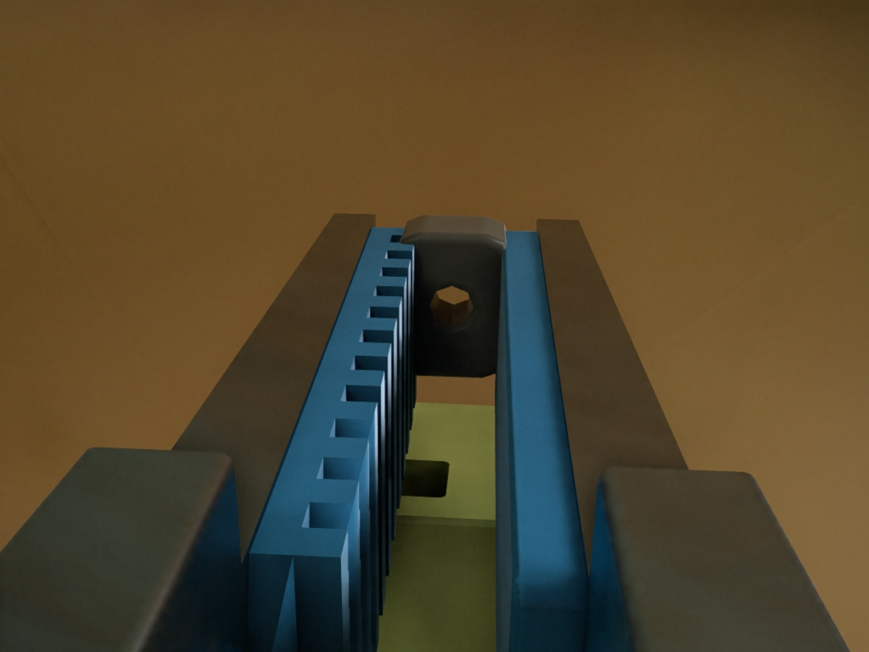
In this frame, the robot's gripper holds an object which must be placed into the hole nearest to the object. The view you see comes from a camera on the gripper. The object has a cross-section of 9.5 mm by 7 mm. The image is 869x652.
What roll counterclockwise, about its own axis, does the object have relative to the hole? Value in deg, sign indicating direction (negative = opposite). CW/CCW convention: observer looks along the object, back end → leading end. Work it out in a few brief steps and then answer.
Across its leading end, its midline runs from x=399, y=361 to x=503, y=365
Matched to the hole, that would run from x=399, y=361 to x=503, y=365
So it's rolled about 0°
Final answer: 0

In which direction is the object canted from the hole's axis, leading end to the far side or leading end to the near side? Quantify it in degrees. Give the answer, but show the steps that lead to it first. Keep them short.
If it were straight, the object would be seen about 73° from end-on
It's seen about 68° from end-on
Its back end leans 73 - 68 = 5° to the near side, so its leading end points to the far side
Final answer: far side, 5°

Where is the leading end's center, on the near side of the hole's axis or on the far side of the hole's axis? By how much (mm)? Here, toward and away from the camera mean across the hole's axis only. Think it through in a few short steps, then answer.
Leading end at x=451, y=363, hole at x=389, y=476
Gap along the axis ≈ 10.7 mm
Pushed straight in, it lands at x=447, y=476
Its miss has a component of 0.7 px to the far side
Scale that way ≈ 4.56 px/mm
Offset = 0.7 / 4.56 = 0.2 mm
Final answer: far side, 0.2 mm

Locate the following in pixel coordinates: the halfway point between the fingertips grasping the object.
x=452, y=310

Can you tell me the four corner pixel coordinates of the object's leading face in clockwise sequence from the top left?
x=402, y=347, x=502, y=350, x=503, y=381, x=395, y=377

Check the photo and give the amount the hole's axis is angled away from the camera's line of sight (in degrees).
66°

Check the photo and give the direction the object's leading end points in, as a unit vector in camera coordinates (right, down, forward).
[-0.02, 0.94, 0.35]

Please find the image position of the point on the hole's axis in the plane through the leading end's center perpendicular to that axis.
x=391, y=362

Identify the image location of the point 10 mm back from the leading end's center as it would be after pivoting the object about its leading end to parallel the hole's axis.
x=455, y=250

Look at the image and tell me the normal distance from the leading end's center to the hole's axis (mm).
5.2 mm
